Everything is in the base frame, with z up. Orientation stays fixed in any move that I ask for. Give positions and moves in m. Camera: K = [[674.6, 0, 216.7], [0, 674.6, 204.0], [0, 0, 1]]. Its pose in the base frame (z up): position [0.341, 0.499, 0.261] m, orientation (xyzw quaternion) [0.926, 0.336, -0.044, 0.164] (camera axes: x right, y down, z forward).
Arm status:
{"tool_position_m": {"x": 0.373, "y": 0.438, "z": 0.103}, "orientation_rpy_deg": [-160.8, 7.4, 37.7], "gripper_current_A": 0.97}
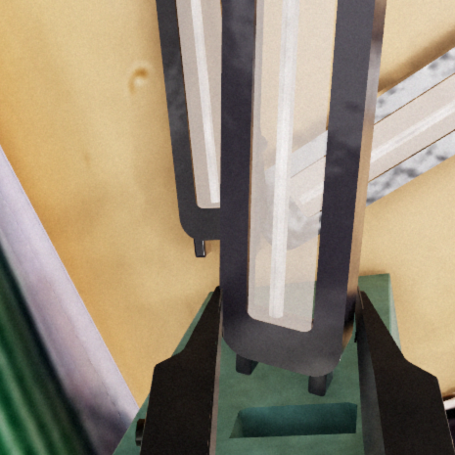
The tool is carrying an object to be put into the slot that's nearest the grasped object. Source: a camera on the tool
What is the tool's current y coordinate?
0.438 m

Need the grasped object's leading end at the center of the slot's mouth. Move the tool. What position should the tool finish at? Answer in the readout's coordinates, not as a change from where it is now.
{"x": 0.384, "y": 0.430, "z": 0.103}

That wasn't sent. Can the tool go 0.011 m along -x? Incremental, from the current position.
{"x": -0.011, "y": 0.000, "z": 0.000}
